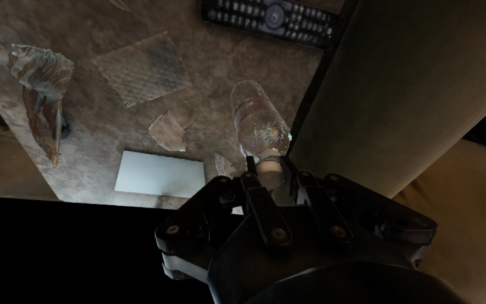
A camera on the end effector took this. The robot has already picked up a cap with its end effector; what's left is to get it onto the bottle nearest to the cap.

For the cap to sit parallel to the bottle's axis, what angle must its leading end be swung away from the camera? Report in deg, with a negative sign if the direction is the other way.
0.4
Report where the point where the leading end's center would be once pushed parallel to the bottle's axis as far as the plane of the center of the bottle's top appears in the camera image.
(264, 162)
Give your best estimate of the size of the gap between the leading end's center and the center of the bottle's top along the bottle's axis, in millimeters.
11.5 mm
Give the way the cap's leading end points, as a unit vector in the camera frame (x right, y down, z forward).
[-0.11, -0.62, 0.78]
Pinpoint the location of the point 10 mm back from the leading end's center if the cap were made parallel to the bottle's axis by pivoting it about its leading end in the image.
(269, 177)
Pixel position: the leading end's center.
(266, 170)
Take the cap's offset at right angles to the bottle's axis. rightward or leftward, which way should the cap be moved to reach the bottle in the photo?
rightward
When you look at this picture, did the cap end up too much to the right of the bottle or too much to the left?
left
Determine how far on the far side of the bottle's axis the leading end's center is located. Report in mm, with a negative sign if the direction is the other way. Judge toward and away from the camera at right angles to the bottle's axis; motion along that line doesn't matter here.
-5.8
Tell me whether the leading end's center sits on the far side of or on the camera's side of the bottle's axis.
Camera's side
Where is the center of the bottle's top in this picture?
(271, 164)
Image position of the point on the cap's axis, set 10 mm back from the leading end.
(269, 177)
